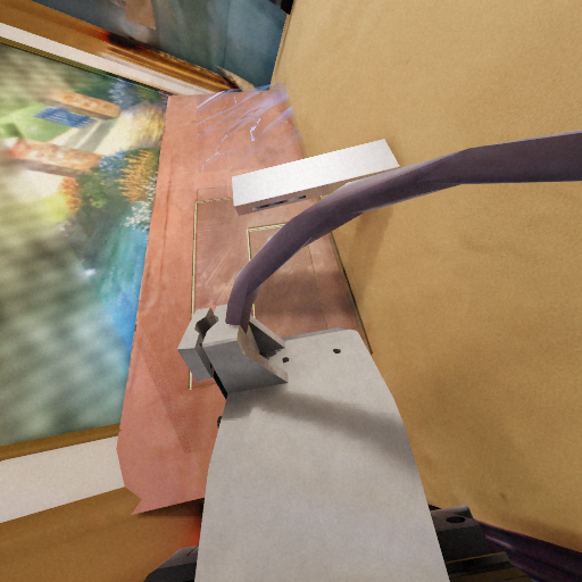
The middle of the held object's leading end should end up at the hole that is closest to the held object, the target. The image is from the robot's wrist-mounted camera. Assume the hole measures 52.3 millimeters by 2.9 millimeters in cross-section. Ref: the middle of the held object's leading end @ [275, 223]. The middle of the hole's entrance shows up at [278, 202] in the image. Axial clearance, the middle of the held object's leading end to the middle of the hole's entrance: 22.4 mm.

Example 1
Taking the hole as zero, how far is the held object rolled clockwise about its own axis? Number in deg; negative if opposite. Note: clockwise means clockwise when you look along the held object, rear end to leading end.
4
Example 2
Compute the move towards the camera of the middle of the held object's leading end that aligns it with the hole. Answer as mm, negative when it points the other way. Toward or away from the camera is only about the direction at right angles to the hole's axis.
1.8
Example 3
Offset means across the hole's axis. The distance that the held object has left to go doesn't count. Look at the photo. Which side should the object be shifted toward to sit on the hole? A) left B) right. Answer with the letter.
B
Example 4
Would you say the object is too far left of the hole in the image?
Yes
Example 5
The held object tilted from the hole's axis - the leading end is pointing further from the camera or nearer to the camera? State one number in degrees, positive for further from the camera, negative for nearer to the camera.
-2
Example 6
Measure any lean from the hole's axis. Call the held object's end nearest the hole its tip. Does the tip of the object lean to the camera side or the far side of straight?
It leans to the camera side, by 2°.
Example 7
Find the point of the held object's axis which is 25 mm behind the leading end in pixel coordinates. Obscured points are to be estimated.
[278, 246]
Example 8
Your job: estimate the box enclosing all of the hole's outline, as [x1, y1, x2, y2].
[251, 195, 305, 210]
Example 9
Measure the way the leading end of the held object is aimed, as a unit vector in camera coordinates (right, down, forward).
[-0.15, -0.92, 0.37]
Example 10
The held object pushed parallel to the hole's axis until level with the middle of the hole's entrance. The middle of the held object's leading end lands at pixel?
[272, 205]
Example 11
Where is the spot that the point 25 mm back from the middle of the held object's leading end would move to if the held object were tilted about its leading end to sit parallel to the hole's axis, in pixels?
[278, 246]
